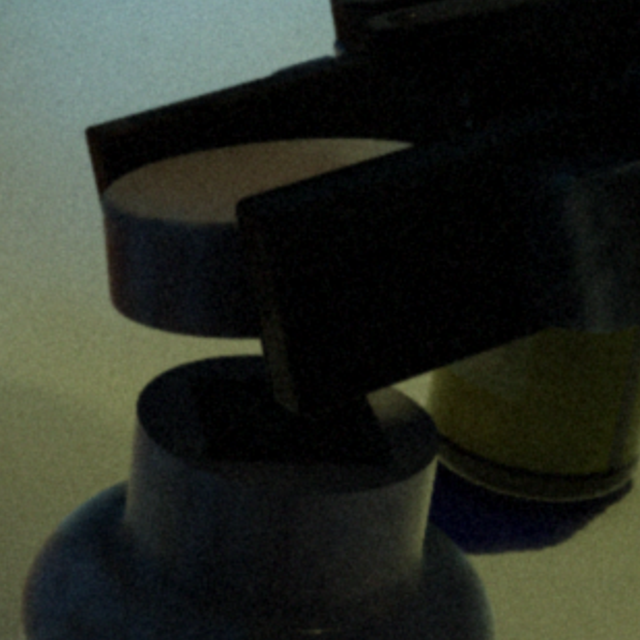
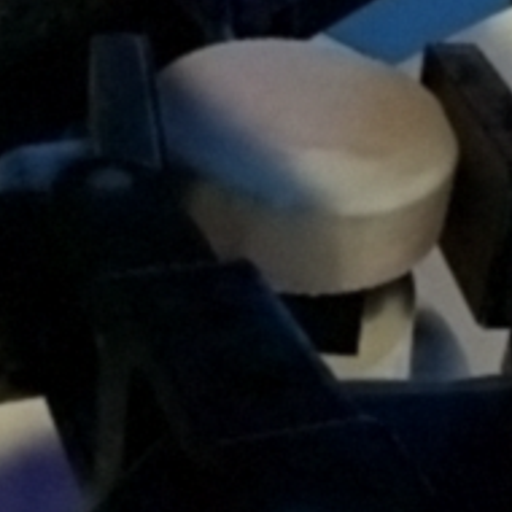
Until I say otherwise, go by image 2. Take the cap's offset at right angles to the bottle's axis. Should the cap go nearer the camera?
Yes

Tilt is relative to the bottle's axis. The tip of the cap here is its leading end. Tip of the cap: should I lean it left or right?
Right.

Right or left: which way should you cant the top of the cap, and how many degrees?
Left, 9 degrees

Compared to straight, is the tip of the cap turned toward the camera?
Yes

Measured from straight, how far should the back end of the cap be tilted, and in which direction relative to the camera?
9°, toward the camera

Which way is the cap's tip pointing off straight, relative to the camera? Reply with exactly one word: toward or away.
toward
